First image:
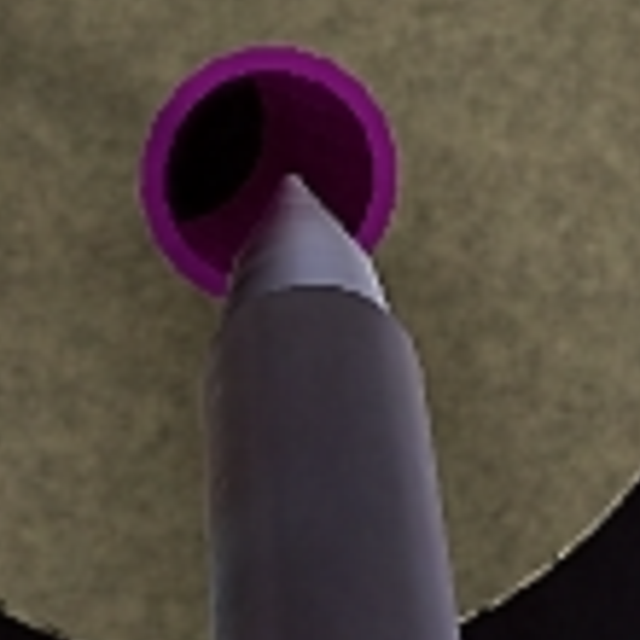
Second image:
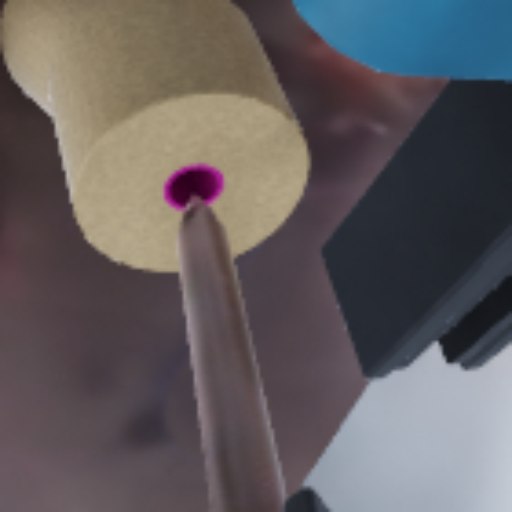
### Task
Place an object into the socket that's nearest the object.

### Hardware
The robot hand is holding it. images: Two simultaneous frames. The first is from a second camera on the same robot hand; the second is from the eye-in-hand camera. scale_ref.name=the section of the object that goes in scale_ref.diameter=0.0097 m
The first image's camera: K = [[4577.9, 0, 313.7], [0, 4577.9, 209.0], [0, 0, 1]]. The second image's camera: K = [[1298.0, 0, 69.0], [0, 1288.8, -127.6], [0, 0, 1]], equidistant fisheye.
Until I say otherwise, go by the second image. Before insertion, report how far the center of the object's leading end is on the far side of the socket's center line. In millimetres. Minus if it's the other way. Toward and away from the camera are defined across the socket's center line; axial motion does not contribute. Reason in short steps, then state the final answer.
The second image: leading end at (194, 196), socket at (193, 187)
The first image: leading end at (290, 183), socket at (270, 177)
Let g be the gap along the axis, d the offset away from the second image's camera, and s the offset to the right in the second image
s ≈ -0.5 mm
In the second image it looks 1.6 mm out along the axis: 0.69 g + 0.72 d = 1.6
In the first image it looks -0.2 mm across the axis (down is positive): -0.99 d - 0.17 s = -0.2
Solving: g = 2.0 mm, d = 0.3 mm
Final answer: 0.3

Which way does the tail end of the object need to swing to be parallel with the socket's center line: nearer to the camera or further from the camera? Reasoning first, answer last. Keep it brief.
If it were straight, the object would be seen about 44° from end-on
It's seen about 24° from end-on
Its tail end leans 44 - 24 = 20° nearer to the camera, so its leading end points further from the camera
Final answer: further
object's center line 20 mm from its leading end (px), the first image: (310, 375)
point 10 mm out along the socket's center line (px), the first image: (317, 201)
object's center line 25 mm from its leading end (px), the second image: (203, 248)
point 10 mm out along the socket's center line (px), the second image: (204, 220)
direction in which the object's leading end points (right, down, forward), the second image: [0.02, -0.15, 0.99]
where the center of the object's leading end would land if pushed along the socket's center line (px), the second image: (191, 189)
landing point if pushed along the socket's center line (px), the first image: (280, 178)
